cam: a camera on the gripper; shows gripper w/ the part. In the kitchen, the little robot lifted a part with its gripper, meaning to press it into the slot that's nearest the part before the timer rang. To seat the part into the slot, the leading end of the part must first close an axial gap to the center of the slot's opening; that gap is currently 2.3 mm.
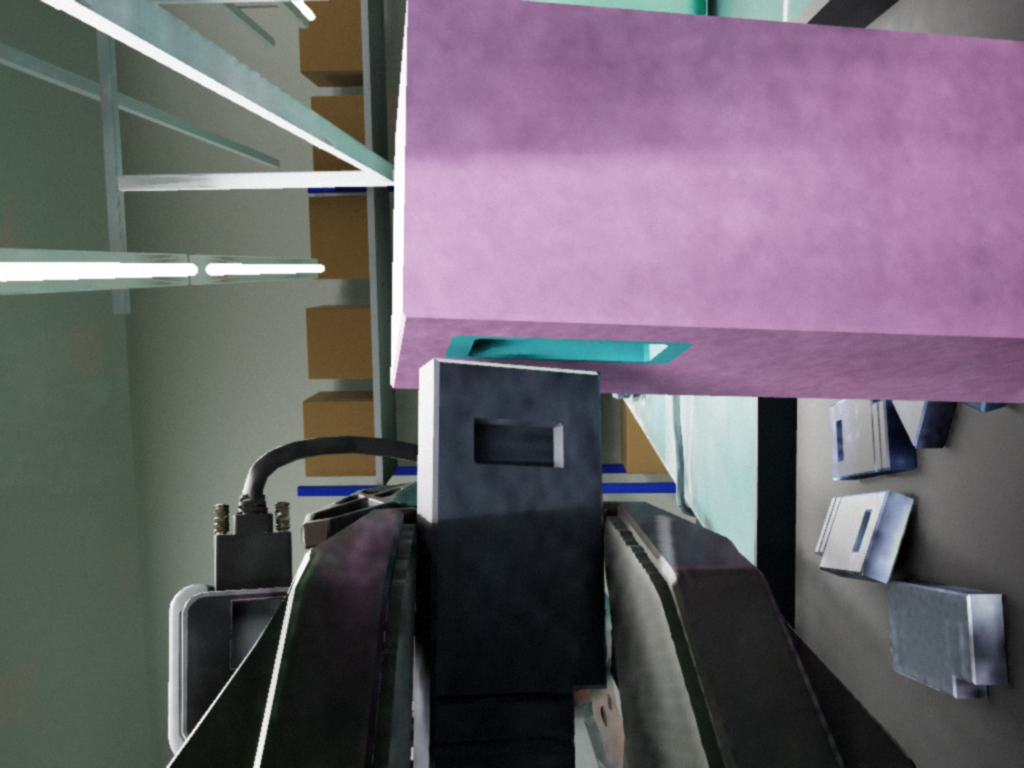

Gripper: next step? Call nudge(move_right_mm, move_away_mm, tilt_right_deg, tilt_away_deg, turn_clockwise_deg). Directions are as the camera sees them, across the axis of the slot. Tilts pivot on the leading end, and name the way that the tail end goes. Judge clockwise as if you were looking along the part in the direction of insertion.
nudge(6.1, 0.7, 0, 0, -13)

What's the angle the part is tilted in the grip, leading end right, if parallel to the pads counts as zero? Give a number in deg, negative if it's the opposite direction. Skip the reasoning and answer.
-1

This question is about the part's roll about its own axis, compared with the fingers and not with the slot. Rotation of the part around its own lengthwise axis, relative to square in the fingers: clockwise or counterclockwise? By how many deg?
clockwise, 18°
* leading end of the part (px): (510, 370)
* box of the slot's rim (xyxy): [467, 338, 669, 361]
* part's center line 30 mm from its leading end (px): (511, 659)
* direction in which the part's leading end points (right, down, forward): [0.00, -0.98, 0.20]
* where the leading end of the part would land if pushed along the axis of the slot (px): (510, 350)
